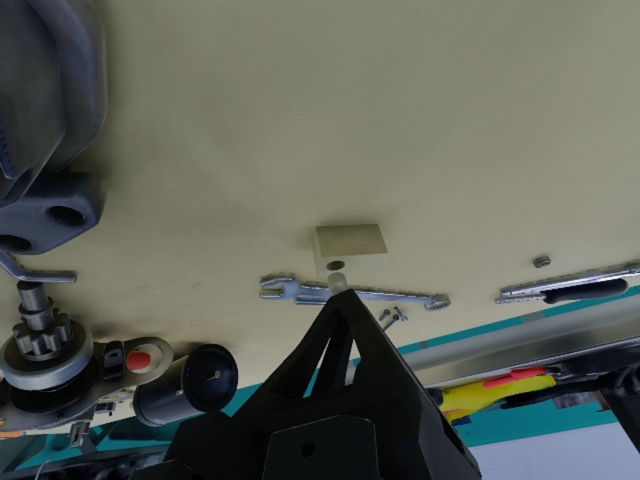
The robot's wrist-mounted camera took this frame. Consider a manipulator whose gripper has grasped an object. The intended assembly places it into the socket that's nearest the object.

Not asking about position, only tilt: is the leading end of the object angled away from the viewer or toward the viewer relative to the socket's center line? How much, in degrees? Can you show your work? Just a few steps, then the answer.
If it were straight, the object would be seen about 64° from end-on
It's seen about 43° from end-on
Its back end leans 64 - 43 = 21° toward the viewer, so its leading end points away from the viewer
Answer: away, 21°
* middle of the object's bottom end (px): (336, 279)
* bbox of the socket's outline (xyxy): [325, 260, 345, 270]
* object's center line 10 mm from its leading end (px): (339, 291)
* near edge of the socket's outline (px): (334, 260)
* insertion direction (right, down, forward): [-0.16, -0.81, 0.57]
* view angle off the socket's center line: 61°
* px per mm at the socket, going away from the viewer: 0.8
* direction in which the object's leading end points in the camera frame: [-0.10, -0.56, 0.82]
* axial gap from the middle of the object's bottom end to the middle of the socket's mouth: 9.1 mm
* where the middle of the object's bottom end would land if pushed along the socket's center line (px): (333, 265)
